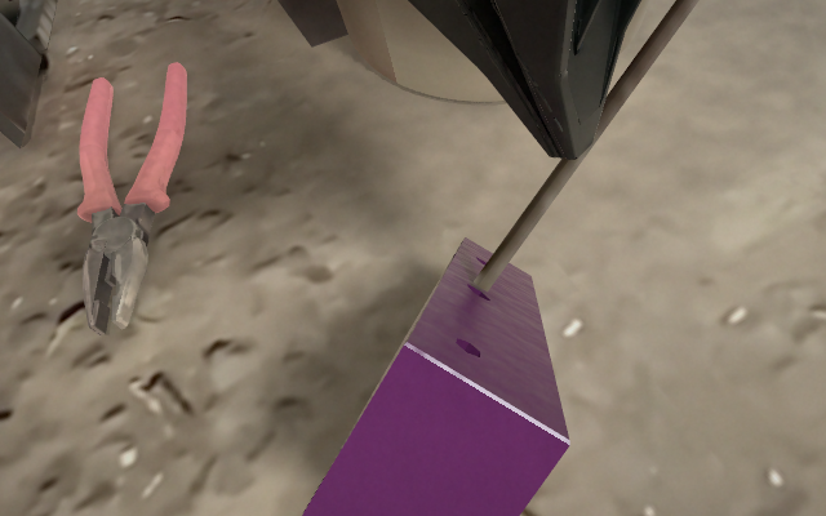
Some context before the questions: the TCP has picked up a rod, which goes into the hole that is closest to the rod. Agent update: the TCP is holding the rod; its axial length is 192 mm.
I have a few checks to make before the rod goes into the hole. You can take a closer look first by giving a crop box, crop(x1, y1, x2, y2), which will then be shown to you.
crop(430, 190, 560, 320)
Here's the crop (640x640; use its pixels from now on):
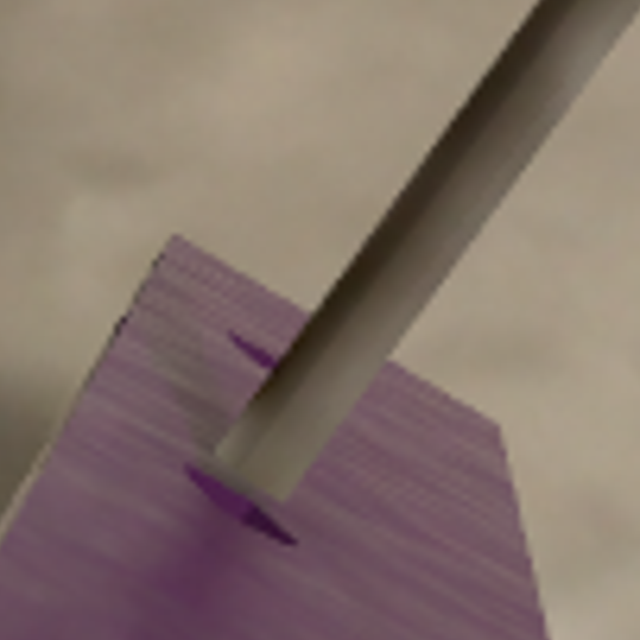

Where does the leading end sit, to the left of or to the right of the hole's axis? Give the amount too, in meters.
Left, 0.0010 m

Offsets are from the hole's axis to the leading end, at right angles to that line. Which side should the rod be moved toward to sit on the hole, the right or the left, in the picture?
right

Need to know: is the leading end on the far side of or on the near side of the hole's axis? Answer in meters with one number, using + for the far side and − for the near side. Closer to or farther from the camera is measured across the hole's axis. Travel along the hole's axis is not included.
0.0029

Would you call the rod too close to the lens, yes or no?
No

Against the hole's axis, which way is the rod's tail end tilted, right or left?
Right

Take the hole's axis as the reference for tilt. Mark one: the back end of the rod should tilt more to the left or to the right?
left

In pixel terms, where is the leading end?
(242, 474)

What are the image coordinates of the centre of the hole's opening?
(243, 509)

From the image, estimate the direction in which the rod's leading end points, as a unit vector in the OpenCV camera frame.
[-0.57, 0.81, 0.11]

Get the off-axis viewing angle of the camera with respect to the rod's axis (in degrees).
86°

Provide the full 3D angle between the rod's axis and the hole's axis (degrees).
9°
